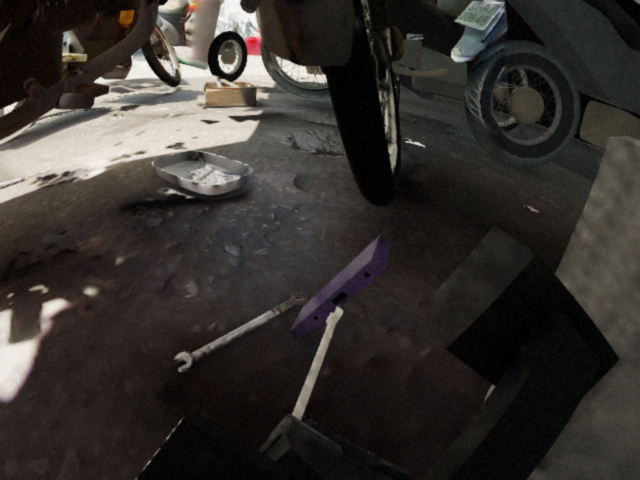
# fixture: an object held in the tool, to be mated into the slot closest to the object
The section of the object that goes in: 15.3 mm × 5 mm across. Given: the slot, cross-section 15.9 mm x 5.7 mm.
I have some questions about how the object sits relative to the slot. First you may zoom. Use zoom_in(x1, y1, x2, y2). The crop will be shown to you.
zoom_in(280, 270, 390, 380)
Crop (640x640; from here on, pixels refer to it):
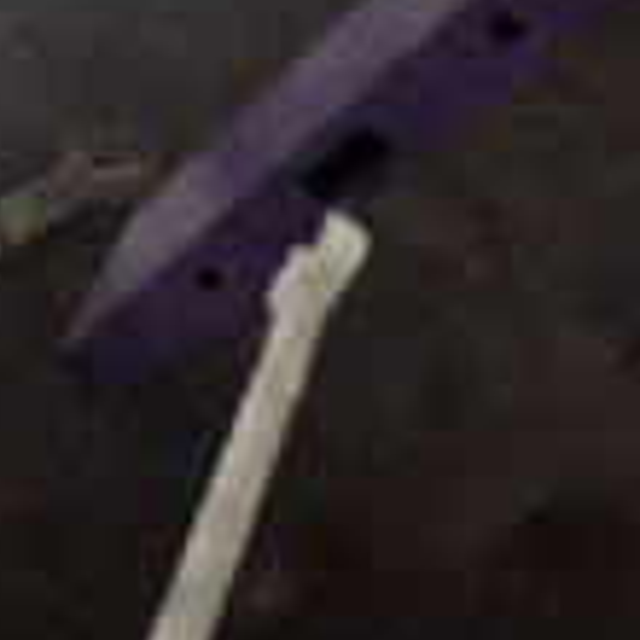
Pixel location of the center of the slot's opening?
(345, 165)
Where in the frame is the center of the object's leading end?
(329, 237)
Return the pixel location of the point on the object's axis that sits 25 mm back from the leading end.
(286, 354)
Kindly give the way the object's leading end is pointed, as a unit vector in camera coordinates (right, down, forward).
[0.25, -0.38, 0.89]
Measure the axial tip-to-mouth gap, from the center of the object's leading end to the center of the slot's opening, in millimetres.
18.2
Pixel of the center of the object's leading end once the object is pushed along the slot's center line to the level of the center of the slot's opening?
(365, 153)
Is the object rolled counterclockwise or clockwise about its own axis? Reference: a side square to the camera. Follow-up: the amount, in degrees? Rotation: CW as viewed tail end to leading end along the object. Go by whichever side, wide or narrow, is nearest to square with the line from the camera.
20° clockwise
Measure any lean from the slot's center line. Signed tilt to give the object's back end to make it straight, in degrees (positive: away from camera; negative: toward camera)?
+7°
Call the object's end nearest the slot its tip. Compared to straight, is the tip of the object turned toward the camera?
No
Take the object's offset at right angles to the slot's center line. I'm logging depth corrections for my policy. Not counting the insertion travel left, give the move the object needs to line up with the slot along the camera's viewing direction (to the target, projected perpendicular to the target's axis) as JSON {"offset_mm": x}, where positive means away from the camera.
{"offset_mm": 3.6}
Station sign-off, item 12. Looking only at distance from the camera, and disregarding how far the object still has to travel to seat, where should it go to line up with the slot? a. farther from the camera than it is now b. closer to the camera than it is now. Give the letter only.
a
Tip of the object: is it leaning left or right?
Left.
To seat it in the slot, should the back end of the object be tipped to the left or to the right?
left
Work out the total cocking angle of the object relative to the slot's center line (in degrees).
7
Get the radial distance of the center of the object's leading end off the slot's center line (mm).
4.0
